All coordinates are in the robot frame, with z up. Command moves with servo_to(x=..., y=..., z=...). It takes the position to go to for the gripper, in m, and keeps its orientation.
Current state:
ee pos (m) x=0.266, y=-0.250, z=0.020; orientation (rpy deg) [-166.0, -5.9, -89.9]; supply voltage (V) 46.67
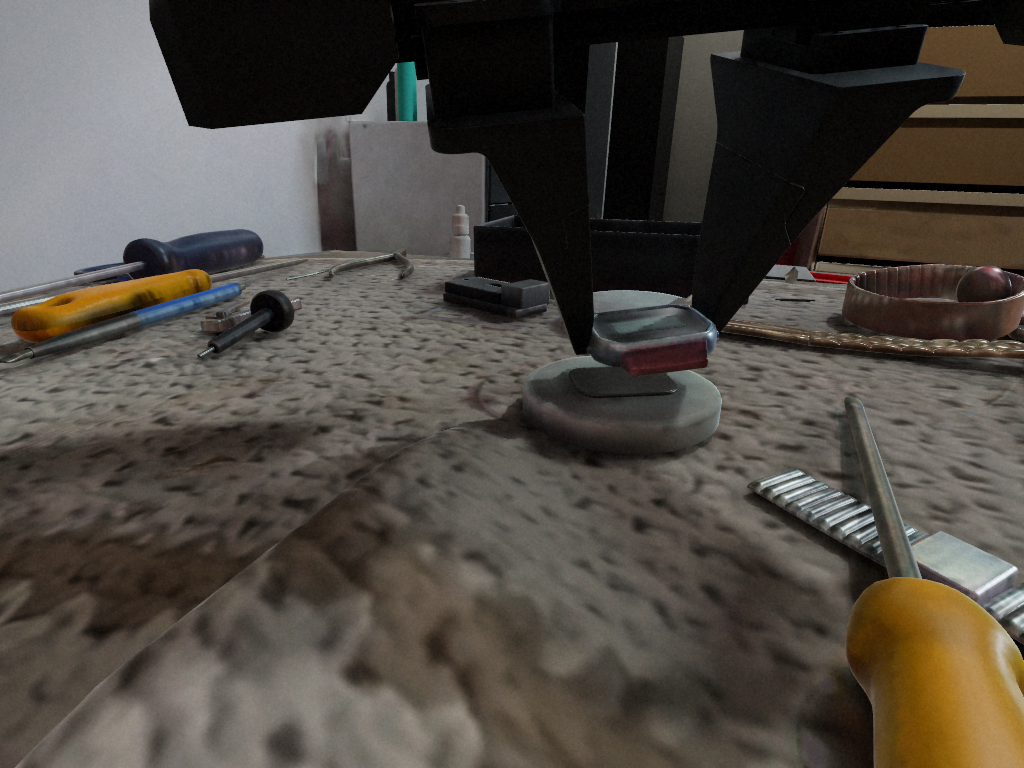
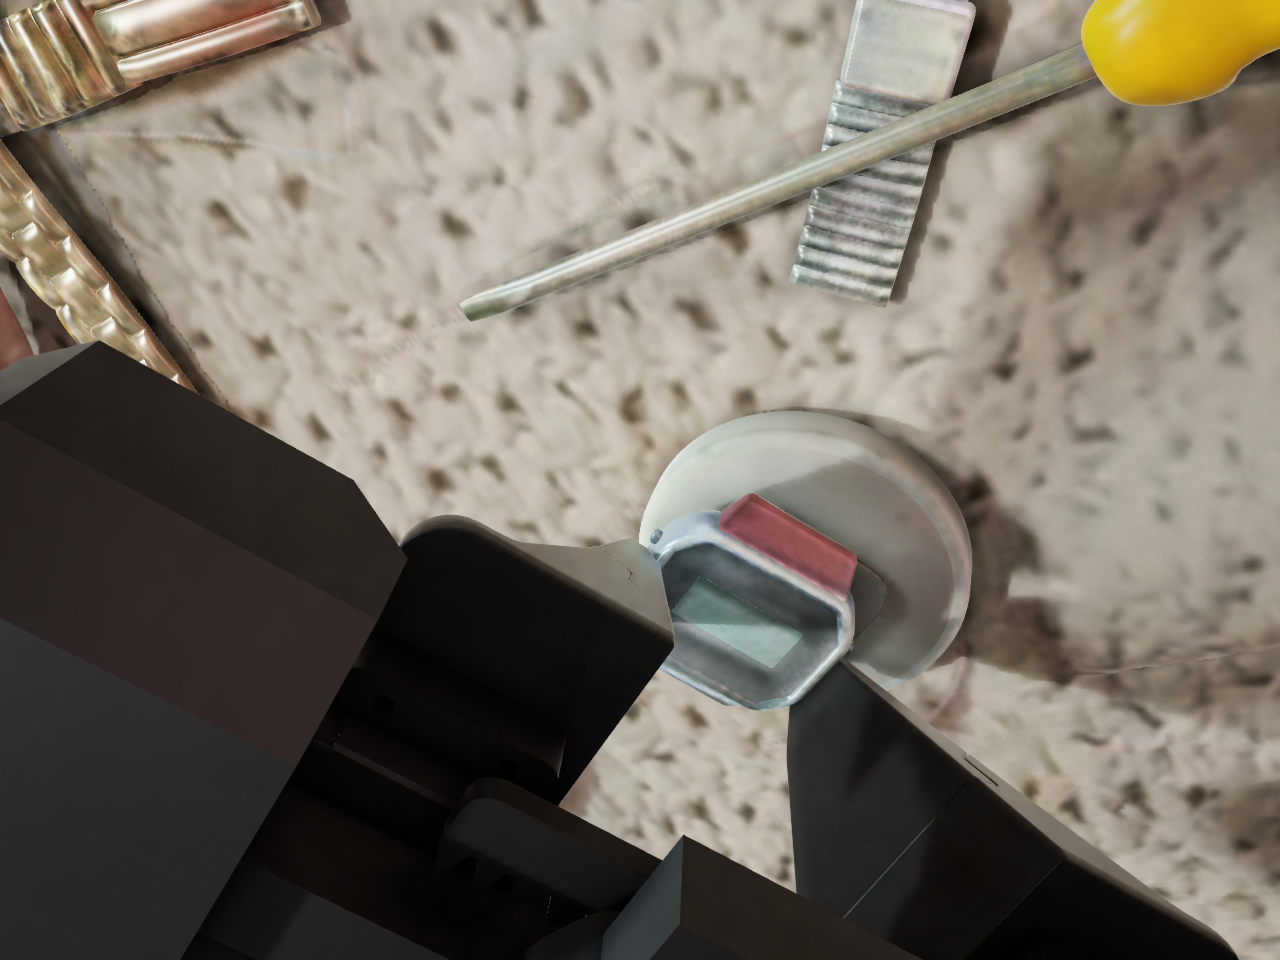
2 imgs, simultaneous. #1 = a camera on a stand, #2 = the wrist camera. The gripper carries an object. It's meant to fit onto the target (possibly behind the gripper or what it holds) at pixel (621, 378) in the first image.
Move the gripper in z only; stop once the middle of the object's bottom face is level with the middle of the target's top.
servo_to(x=0.266, y=-0.250, z=0.011)
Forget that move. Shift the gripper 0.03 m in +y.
servo_to(x=0.266, y=-0.220, z=0.020)
